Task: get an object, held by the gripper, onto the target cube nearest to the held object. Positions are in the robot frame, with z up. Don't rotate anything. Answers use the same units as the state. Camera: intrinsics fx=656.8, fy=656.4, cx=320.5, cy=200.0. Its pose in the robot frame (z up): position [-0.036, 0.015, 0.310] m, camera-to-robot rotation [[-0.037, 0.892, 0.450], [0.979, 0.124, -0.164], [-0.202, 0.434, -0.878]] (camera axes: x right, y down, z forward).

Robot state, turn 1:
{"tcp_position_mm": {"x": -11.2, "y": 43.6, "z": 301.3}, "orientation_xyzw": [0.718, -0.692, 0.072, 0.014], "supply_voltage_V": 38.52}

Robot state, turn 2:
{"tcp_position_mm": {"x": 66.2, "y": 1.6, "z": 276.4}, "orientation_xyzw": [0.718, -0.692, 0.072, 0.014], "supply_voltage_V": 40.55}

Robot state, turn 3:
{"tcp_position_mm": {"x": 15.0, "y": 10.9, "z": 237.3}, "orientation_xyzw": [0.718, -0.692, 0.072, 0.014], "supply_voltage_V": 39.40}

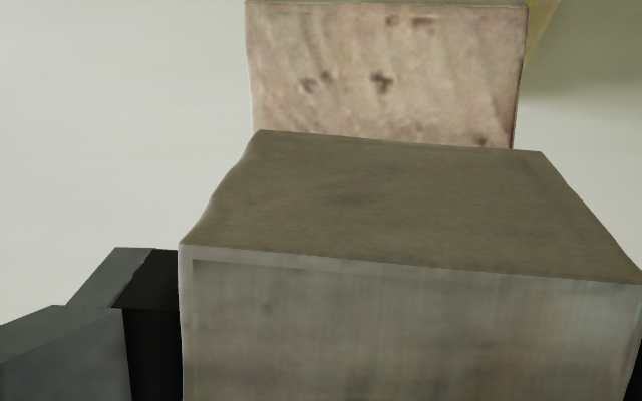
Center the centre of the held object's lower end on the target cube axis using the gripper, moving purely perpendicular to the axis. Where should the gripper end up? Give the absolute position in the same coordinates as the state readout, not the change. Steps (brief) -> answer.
Now at {"x": 15.0, "y": 10.9, "z": 237.3}
Move by {"x": -8.3, "y": -5.7, "z": 0.0}
x: 15.0 - 8.3 = 6.7
y: 10.9 - 5.7 = 5.2
z: 237.3 + 0.0 = 237.3
=> {"x": 6.7, "y": 5.2, "z": 237.3}
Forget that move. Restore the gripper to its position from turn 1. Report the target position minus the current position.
{"x": -26.2, "y": 32.7, "z": 64.0}
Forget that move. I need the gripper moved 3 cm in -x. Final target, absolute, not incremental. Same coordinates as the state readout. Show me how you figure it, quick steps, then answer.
Now at {"x": 15.0, "y": 10.9, "z": 237.3}
Move by {"x": -30.0, "y": 0.0, "z": 0.0}
x: 15.0 - 30.0 = -15.0
y: 10.9 + 0.0 = 10.9
z: 237.3 + 0.0 = 237.3
=> {"x": -15.0, "y": 10.9, "z": 237.3}
